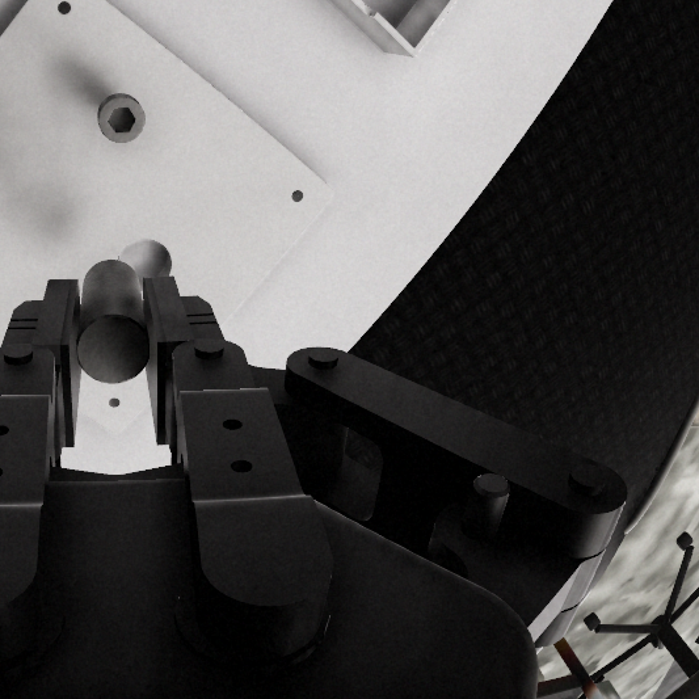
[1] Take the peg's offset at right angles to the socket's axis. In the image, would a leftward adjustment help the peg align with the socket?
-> No

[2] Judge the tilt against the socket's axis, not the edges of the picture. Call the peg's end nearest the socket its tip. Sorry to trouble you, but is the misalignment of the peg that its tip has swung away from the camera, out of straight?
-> Yes

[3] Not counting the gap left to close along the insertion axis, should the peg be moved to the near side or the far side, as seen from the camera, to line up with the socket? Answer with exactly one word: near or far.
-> far
